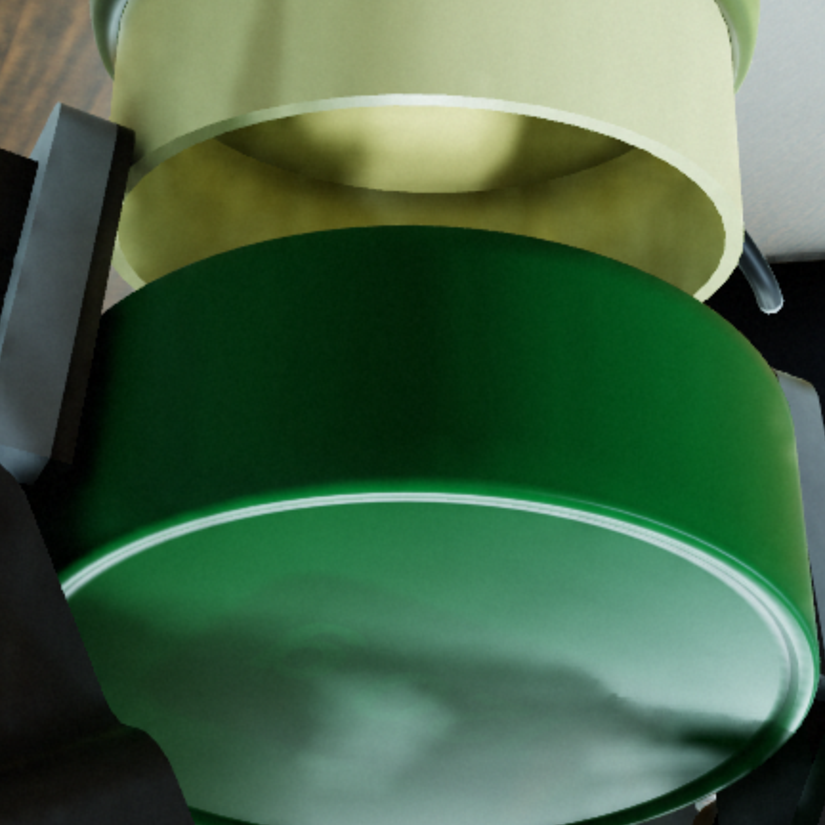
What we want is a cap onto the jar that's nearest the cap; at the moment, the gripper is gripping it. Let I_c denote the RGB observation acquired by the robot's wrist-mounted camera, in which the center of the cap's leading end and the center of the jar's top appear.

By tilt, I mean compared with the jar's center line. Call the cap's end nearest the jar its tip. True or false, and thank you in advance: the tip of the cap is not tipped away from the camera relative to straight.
False

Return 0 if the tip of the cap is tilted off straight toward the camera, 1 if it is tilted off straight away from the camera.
1

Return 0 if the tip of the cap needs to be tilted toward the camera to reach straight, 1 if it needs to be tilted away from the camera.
0
